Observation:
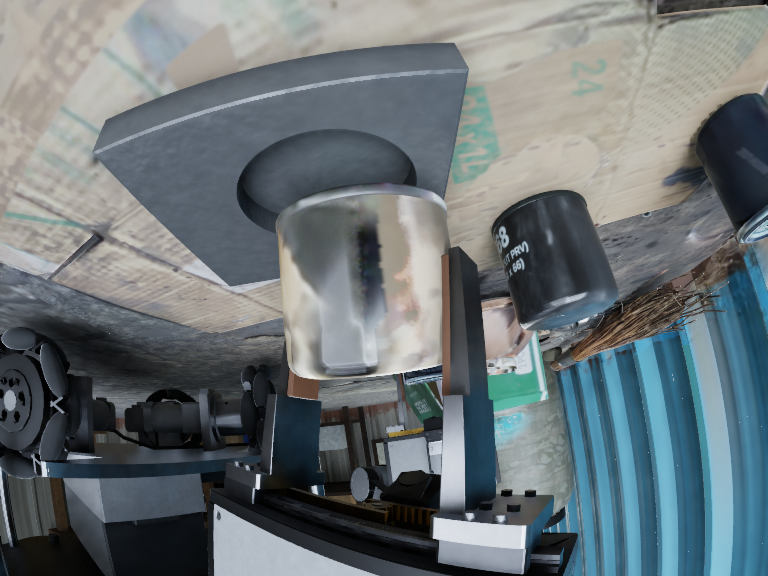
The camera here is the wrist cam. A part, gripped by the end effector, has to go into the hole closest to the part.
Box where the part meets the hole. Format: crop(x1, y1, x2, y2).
crop(110, 80, 480, 450)
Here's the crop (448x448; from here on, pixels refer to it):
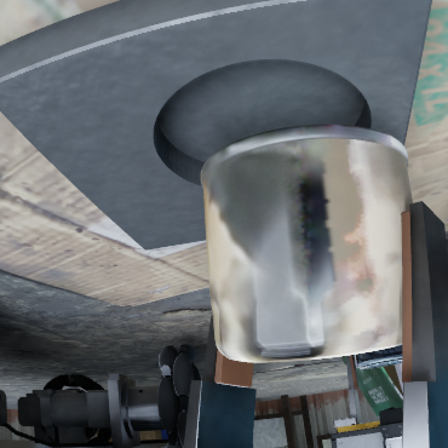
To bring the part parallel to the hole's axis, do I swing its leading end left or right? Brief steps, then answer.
Leading end at (304, 165)
50 mm back along its center line: (320, 318)
If it were straight, that would be at (326, 313)
The difference has a component of 4.5 px left
At about 3.35 px/mm, that's 4.5 / 3.35 = 1.3 mm
Its back end leans asin(1.3 / 50) = 1° that way, so its leading end points right
Answer: left
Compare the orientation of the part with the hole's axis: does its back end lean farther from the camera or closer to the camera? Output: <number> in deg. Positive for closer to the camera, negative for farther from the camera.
-12
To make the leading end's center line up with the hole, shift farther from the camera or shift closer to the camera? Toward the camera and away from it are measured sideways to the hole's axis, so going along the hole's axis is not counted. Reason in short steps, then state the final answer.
Leading end at (304, 165), hole at (263, 139)
Gap along the axis ≈ 9.6 mm
Pushed straight in, it lands at (300, 141)
Its miss has a component of 7.3 px farther from the camera
Scale that way ≈ 1.73 px/mm
Offset = 7.3 / 1.73 = 4.2 mm
Answer: closer
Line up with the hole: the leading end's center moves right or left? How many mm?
12.4 mm left
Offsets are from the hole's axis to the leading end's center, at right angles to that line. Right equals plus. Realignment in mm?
-12.4 mm
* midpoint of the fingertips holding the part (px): (320, 242)
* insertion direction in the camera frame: [-0.15, -0.93, 0.35]
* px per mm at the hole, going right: 3.0
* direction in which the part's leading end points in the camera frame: [-0.11, -0.98, 0.15]
